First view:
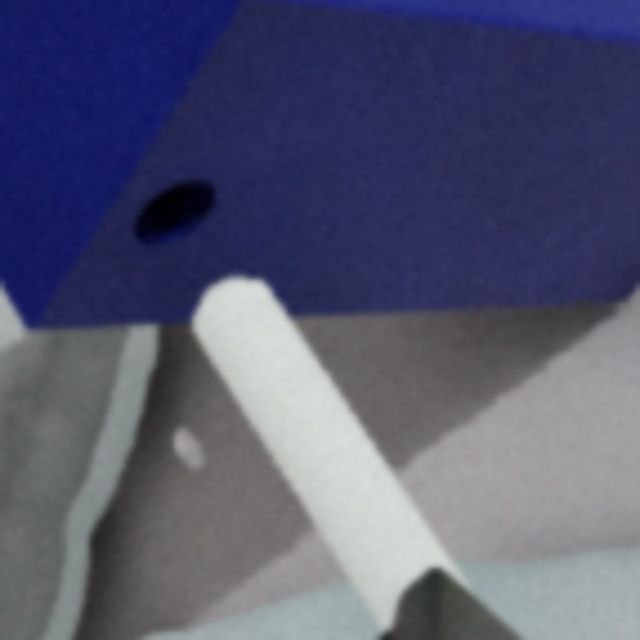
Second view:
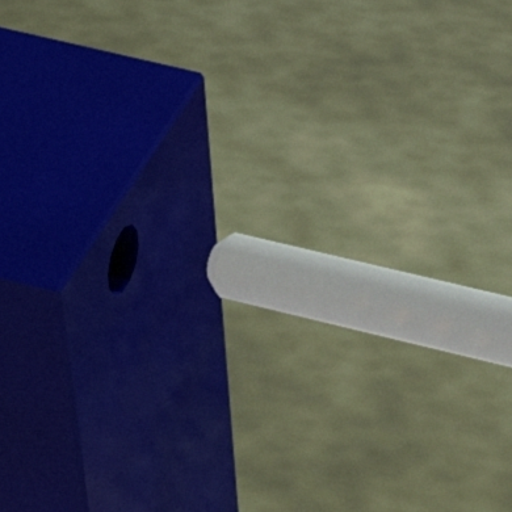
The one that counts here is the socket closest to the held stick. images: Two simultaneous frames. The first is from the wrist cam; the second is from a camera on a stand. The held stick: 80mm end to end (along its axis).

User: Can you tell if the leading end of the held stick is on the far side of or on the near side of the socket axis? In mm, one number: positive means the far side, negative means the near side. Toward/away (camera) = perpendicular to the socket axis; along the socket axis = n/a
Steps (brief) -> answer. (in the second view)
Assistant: The second view: leading end at (214, 261), socket at (123, 259)
The first view: leading end at (221, 295), socket at (174, 213)
Let g be the gap along the axis, d the offset away from the second view's camera, and s the offset downward in the second view
s ≈ -2.1 mm
In the second view it looks 9.4 mm out along the axis: 0.93 g + 0.36 d = 9.4
In the first view it looks -0.5 mm across the axis (right is positive): 0.99 d - 0.12 s = -0.5
Solving: g = 10.4 mm, d = -0.8 mm
Final answer: -0.8

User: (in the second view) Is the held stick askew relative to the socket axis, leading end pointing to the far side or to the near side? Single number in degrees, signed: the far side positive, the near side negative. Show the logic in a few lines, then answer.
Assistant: If it were straight, the held stick would be seen about 71° from end-on
It's seen about 70° from end-on
Its back end leans 71 - 70 = 1° to the near side, so its leading end points to the far side
Final answer: +1

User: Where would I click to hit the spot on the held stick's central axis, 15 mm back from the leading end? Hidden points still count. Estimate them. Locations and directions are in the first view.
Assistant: (314, 436)

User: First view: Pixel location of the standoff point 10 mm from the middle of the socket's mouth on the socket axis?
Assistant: (232, 300)

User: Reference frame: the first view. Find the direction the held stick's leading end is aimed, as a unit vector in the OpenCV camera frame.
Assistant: [-0.51, -0.72, 0.47]

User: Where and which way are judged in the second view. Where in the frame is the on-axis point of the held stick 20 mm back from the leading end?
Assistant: (391, 303)

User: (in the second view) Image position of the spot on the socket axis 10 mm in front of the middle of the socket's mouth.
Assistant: (209, 281)

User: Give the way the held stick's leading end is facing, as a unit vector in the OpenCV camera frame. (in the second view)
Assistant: [-0.94, -0.24, 0.26]

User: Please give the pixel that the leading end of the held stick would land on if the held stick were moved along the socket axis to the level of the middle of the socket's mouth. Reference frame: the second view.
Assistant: (125, 240)

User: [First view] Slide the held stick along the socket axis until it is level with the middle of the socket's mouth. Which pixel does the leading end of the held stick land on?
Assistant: (162, 205)
